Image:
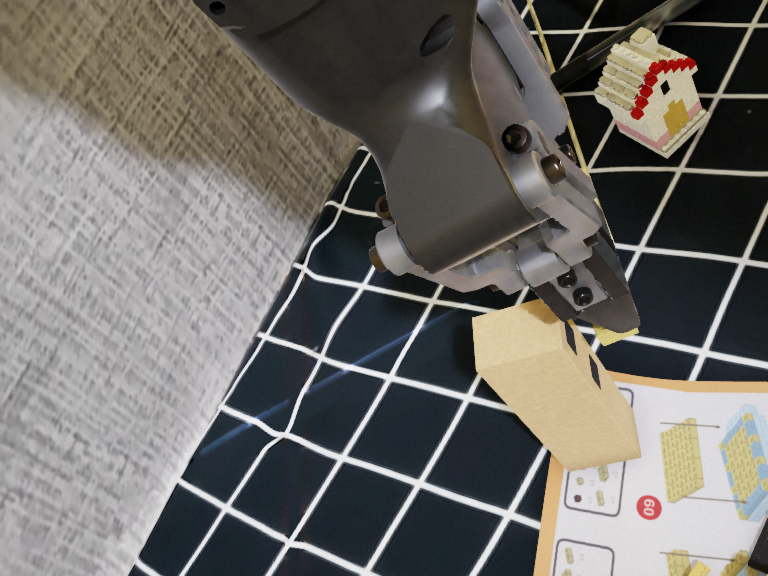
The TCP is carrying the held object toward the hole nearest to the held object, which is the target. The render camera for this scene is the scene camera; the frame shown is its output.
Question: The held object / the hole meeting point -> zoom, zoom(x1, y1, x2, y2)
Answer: zoom(510, 290, 610, 390)
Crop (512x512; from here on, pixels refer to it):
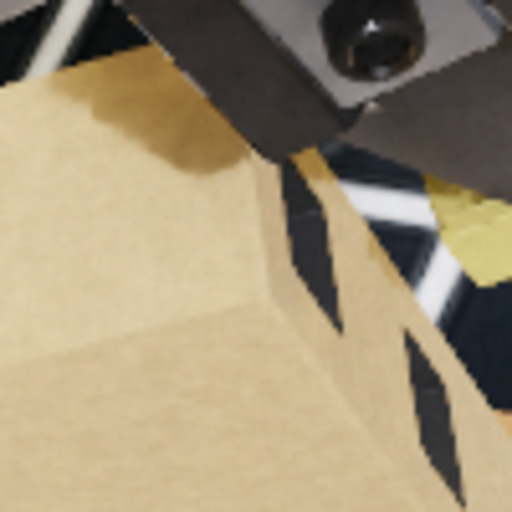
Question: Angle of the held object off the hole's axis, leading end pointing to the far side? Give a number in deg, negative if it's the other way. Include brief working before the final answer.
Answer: If it were straight, the held object would be seen about 79° from end-on
It's seen about 77° from end-on
Its tail end leans 79 - 77 = 2° to the near side, so its leading end points to the far side
Final answer: +2
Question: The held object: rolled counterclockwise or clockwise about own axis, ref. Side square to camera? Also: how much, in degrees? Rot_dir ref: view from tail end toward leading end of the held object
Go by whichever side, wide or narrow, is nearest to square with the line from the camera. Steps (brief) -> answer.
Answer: Across its leading end, its midline runs from (429, 158) to (456, 260)
Square to the camera, that would run from (417, 150) to (468, 267)
So it's rolled about 35° clockwise
Final answer: 35 degrees clockwise
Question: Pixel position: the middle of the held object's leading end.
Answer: (442, 208)
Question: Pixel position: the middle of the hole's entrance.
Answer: (308, 237)
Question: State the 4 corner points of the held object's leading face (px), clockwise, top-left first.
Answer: (404, 127), (455, 187), (481, 289), (430, 230)
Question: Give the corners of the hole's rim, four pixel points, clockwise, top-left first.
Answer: (275, 140), (323, 209), (342, 333), (293, 265)
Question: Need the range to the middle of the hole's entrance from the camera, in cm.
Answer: 29.5 cm
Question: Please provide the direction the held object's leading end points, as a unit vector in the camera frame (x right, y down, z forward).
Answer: [-0.83, 0.39, 0.40]
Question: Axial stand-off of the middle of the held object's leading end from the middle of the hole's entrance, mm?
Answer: 8.5 mm
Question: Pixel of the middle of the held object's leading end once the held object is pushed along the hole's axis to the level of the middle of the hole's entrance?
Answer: (309, 243)
